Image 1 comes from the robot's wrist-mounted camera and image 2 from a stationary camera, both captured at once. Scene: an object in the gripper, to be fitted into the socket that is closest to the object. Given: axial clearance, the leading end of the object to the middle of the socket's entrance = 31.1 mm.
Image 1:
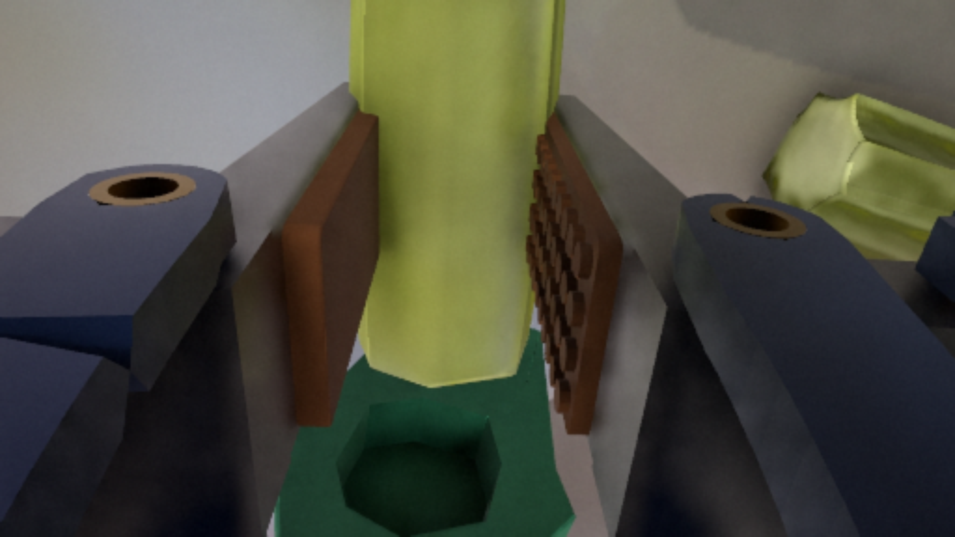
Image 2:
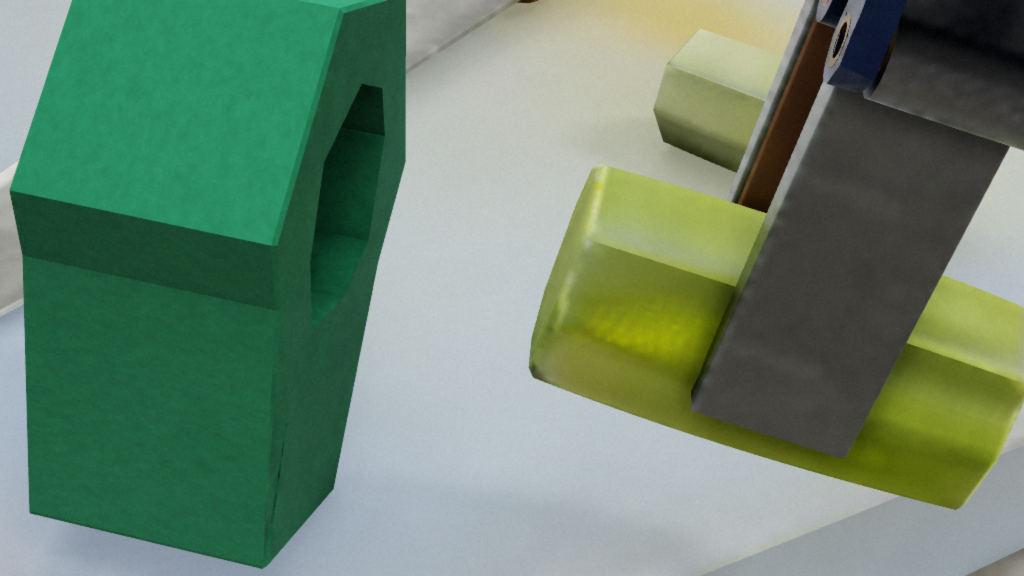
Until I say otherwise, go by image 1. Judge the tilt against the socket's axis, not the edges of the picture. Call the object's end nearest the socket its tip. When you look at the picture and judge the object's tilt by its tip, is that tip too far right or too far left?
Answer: The tip is too far right.
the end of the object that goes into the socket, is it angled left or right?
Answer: right
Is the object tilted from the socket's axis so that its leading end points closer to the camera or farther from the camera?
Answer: Closer
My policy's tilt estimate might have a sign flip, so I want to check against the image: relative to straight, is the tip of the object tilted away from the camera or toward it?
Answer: The tip is tilted toward the camera.
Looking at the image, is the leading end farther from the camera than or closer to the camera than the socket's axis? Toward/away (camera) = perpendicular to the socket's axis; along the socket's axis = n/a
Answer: Farther
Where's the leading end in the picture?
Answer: (445, 342)
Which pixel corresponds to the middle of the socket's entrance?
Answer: (421, 461)
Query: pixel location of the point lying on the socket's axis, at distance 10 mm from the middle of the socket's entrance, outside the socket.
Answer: (428, 430)
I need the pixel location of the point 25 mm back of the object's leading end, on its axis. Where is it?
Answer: (453, 208)
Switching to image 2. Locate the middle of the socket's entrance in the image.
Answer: (349, 198)
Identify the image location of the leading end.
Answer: (562, 259)
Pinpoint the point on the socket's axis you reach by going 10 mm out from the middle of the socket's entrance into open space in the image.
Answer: (417, 212)
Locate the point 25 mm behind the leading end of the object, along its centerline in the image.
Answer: (732, 319)
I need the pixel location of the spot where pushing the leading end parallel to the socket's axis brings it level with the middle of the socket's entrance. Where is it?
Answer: (348, 215)
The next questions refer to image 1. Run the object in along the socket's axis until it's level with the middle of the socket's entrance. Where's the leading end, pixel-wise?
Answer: (421, 450)
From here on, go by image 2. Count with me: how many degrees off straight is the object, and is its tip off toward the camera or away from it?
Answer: 12 degrees, toward the camera.
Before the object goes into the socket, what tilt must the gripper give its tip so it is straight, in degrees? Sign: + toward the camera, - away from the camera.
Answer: -12°
